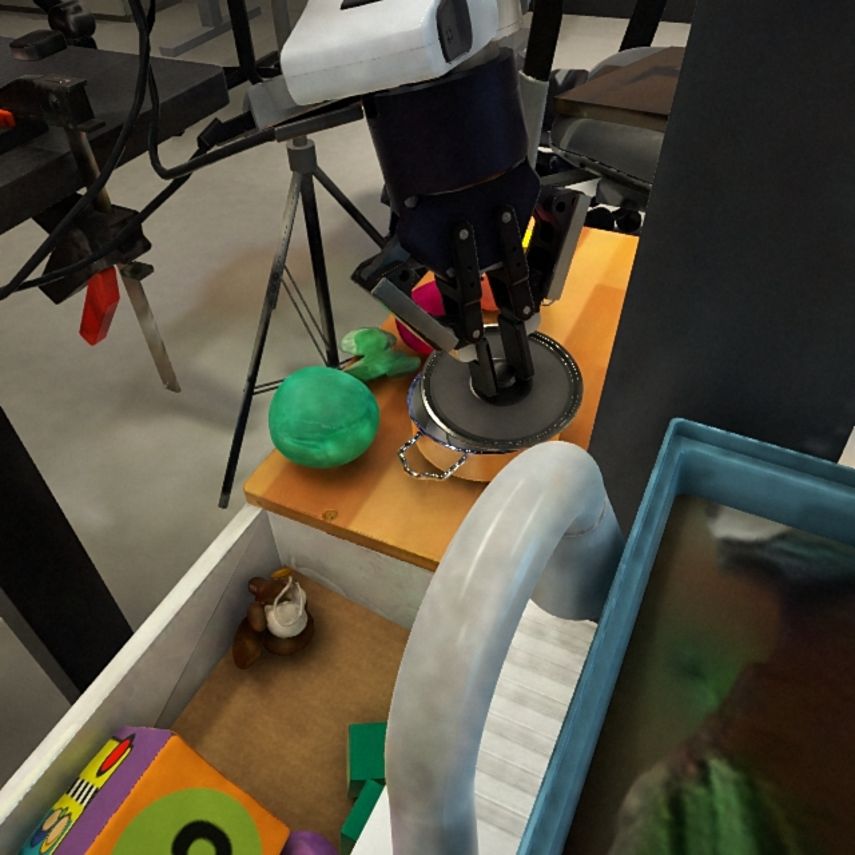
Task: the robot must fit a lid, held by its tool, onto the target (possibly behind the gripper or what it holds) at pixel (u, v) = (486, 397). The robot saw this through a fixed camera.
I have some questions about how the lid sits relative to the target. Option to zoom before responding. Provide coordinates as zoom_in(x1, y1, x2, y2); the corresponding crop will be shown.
zoom_in(280, 240, 620, 580)
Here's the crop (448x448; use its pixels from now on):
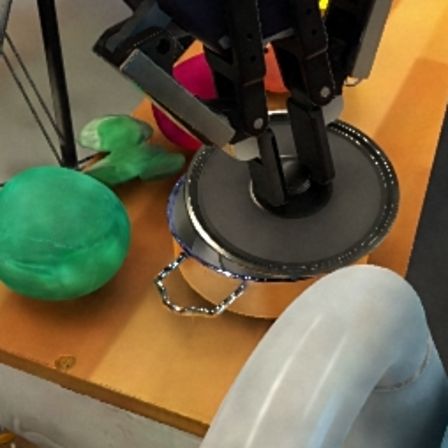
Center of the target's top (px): (271, 207)
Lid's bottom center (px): (290, 191)
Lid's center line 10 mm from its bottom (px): (291, 177)
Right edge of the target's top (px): (378, 211)
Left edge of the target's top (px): (166, 203)
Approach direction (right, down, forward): [0.03, 0.73, 0.68]
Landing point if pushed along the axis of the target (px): (289, 210)
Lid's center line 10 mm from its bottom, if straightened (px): (291, 174)

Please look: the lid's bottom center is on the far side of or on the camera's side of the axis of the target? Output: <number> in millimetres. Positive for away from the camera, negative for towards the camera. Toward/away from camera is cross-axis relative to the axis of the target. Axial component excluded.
-1.4

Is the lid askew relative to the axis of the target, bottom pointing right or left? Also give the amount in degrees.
0.5° left

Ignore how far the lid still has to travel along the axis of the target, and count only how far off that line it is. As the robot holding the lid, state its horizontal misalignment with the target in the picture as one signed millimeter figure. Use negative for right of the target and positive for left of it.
-8.5 mm

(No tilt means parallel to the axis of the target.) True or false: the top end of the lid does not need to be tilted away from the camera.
False
